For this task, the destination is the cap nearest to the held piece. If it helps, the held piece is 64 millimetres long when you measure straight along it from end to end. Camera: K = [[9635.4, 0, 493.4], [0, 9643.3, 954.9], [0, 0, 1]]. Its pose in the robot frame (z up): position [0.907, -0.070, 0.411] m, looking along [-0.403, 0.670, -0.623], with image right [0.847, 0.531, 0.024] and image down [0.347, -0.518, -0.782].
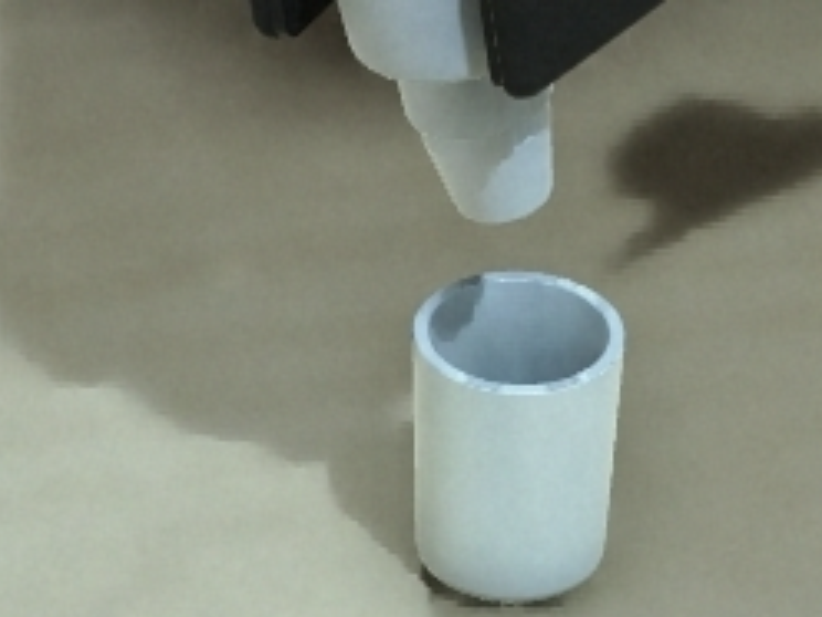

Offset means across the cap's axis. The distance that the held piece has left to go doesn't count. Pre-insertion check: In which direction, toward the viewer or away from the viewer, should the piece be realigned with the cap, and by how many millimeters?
Away from the viewer, 2.3 mm
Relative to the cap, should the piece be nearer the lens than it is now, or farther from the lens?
Farther
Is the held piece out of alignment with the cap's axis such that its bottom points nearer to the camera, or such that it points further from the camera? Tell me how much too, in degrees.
further, 1.5°
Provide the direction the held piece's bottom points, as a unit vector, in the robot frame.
[0.18, 0.14, -0.97]
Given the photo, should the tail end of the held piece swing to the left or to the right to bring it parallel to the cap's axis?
right
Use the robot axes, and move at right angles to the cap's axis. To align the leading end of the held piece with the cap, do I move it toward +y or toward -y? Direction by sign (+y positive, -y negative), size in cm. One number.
0.26
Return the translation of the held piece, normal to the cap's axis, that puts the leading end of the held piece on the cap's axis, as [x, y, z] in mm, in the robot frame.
[-0.2, 2.6, 0.0]
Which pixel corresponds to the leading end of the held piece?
(505, 200)
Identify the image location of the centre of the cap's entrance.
(518, 332)
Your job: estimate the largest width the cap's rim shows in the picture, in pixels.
181 px
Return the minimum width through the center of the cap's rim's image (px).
103 px
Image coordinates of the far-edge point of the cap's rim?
(520, 280)
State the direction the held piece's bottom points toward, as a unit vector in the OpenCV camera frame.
[0.21, 0.75, 0.63]
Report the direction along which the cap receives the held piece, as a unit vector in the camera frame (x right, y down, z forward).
[-0.02, 0.78, 0.62]
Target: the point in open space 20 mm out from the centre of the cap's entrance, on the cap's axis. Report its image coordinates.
(525, 95)
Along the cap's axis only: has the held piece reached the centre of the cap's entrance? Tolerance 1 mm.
no
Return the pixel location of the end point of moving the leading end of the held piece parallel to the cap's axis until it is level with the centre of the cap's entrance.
(501, 349)
